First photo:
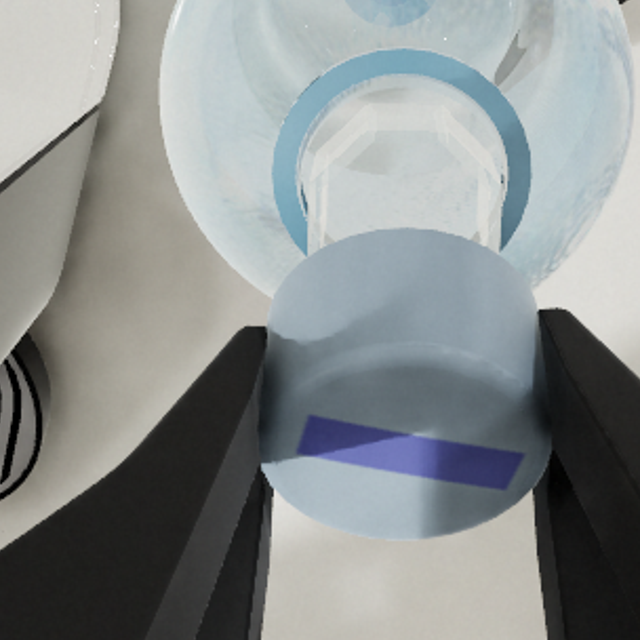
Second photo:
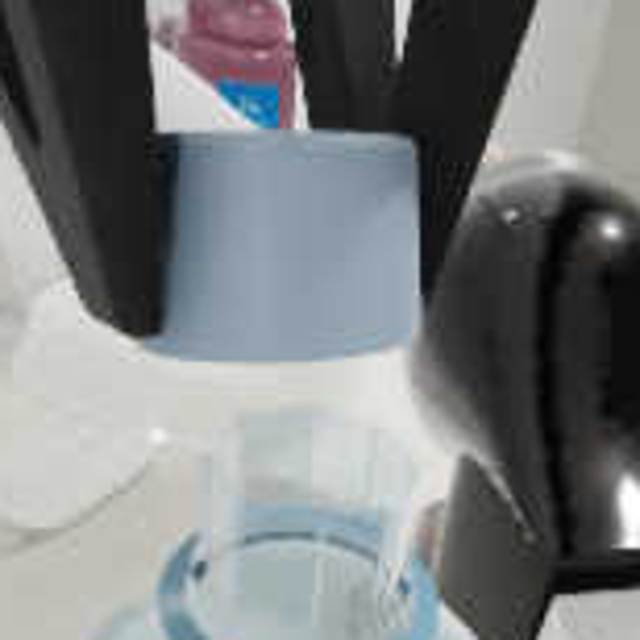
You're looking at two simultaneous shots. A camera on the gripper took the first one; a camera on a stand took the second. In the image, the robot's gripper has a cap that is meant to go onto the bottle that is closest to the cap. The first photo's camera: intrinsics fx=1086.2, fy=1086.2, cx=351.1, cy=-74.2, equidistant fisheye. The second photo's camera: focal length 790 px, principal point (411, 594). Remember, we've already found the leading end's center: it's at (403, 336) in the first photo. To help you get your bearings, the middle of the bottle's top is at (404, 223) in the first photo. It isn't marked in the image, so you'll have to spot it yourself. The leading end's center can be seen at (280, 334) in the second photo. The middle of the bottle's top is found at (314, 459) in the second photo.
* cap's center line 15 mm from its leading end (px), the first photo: (404, 440)
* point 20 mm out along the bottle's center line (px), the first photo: (408, 292)
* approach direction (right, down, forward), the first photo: [0.03, -0.05, 1.00]
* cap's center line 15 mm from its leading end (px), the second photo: (267, 166)
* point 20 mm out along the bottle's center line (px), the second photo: (332, 262)
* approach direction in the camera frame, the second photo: [-0.16, 0.73, 0.67]
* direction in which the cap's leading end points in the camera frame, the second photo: [0.00, 0.88, 0.47]
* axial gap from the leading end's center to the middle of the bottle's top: 9.0 mm
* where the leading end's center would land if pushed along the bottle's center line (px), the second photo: (276, 411)
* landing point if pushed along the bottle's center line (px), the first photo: (402, 303)

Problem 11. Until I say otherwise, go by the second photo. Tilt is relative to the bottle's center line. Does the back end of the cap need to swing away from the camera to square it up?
No

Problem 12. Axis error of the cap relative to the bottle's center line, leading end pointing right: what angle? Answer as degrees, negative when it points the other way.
7.9

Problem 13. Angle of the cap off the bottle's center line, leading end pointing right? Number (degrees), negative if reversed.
7.9

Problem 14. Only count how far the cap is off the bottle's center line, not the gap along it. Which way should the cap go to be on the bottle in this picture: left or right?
right

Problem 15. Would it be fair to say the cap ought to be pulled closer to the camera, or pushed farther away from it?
pulled

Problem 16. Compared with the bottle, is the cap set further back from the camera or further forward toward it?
Further back
